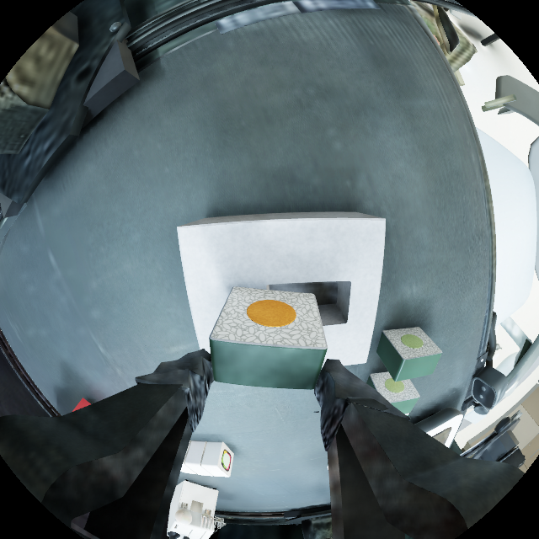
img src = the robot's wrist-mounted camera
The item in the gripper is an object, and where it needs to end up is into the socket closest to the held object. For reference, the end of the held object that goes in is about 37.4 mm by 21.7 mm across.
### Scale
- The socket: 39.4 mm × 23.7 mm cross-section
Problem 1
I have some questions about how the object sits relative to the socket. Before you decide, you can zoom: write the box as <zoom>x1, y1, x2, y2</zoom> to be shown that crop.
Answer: <zoom>130, 200, 420, 490</zoom>
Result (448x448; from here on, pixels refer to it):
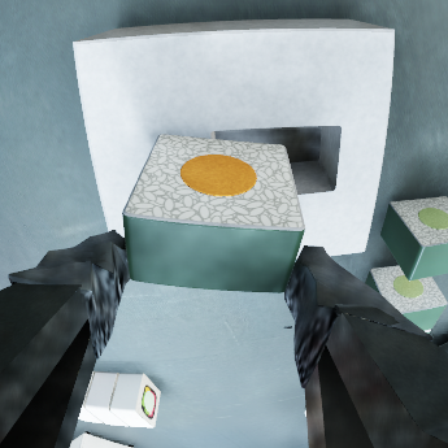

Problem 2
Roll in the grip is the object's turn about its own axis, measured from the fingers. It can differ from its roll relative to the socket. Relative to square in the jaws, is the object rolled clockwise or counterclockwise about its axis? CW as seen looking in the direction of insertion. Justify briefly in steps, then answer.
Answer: Across its leading end, its midline runs from [158, 163] to [279, 174]
Square in the fingers, that would run from [158, 161] to [279, 175]
So it's rolled about 2° counterclockwise
Answer: Counterclockwise

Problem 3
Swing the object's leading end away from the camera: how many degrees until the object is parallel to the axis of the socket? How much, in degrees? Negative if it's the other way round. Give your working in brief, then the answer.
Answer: Leading end at [219, 169]
30 mm back along its center line: [213, 237]
If it were straight, that would be at [216, 230]
The difference has a component of 6.3 px away from the camera
At about 3.38 px/mm, that's 6.3 / 3.38 = 1.9 mm
Its back end leans asin(1.9 / 30) = 4° that way, so its leading end points toward the camera
Answer: 4

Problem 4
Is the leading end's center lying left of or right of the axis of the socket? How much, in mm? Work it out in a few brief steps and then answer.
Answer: Leading end at [219, 169], socket at [277, 163]
Gap along the axis ≈ 1.1 mm
Pushed straight in, it lands at [219, 167]
Its miss has a component of 58.2 px left
Scale that way ≈ 3.29 px/mm
Offset = 58.2 / 3.29 = 17.7 mm
Answer: Left, 17.7 mm

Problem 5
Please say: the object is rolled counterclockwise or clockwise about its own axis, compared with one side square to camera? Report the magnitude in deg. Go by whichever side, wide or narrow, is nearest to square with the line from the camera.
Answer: Clockwise, 1 degree

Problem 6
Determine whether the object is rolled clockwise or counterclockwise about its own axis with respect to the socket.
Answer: Clockwise

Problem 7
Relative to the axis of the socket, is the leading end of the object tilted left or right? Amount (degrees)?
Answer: Right, 2 degrees

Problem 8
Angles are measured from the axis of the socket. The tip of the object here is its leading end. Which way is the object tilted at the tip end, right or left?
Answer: Right

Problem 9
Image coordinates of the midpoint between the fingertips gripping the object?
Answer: [210, 253]

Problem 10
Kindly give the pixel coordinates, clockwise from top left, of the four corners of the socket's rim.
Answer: [210, 130], [342, 124], [335, 192], [214, 198]

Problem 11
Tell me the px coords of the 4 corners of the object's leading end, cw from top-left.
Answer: [158, 132], [285, 143], [274, 201], [158, 190]

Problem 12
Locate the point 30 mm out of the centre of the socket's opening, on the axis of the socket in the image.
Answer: [294, 222]

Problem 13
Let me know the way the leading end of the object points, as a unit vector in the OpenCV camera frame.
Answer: [0.05, -0.37, 0.93]
